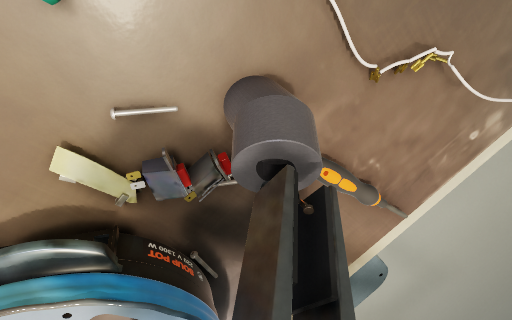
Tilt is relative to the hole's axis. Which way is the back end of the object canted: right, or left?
It's canted left.

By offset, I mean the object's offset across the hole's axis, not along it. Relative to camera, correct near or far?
Near

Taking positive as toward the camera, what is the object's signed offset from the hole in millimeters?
-4.1 mm

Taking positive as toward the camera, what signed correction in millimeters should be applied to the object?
+4.1 mm

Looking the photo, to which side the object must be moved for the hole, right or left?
Left

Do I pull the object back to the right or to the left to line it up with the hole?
left

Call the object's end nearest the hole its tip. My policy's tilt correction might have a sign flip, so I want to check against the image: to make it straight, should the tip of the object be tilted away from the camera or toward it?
The tip should be tilted toward the camera.
